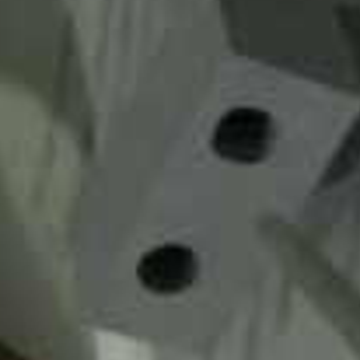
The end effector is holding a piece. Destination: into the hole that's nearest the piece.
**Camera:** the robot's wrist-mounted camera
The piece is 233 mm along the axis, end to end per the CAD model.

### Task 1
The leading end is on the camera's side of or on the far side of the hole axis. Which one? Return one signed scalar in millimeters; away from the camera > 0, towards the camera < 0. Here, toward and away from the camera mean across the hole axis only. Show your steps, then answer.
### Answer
Leading end at (260,216), hole at (246,136)
Gap along the axis ≈ 28.7 mm
Pushed straight in, it lands at (235,109)
Its miss has a component of 28.9 px towards the camera
Scale that way ≈ 5.1 px/mm
Offset = 28.9 / 5.1 = 5.7 mm
Answer: -5.7

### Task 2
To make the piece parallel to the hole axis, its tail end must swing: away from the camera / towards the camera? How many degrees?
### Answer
away, 7°

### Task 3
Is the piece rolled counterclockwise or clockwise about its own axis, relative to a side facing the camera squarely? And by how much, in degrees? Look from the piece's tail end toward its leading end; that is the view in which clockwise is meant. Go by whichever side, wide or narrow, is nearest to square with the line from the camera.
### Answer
Hard to tell from this view: probably between 2° clockwise and 29° counterclockwise. A closer look or another angle would help.

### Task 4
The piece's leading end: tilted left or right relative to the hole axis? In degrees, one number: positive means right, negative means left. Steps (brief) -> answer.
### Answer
Leading end at (260,216)
20 mm back along its center line: (317,277)
If it were straight, that would be at (281,303)
The difference has a component of 40.8 px right
At about 7.39 px/mm, that's 40.8 / 7.39 = 5.5 mm
Its tail end leans asin(5.5 / 20) = 16° that way, so its leading end points left
Answer: -16

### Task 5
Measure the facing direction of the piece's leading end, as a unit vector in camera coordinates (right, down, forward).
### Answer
[-0.50, -0.39, 0.77]
